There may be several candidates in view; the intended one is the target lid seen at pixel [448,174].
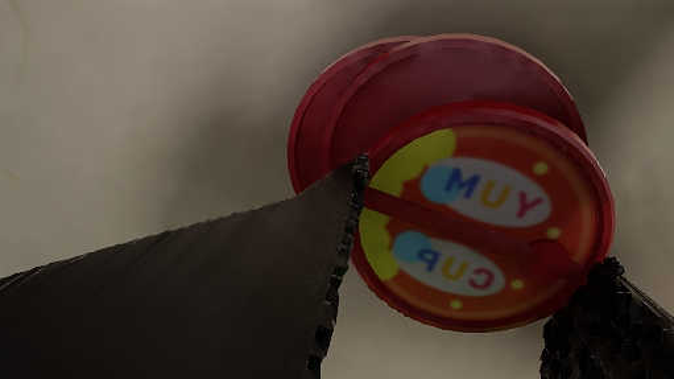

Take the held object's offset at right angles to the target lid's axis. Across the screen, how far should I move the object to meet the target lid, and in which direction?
4.6 mm to the left
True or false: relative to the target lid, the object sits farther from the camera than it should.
True
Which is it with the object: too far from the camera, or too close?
Too far from the camera, 9.6 mm.
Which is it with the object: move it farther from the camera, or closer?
Move it closer to the camera, 9.6 mm.
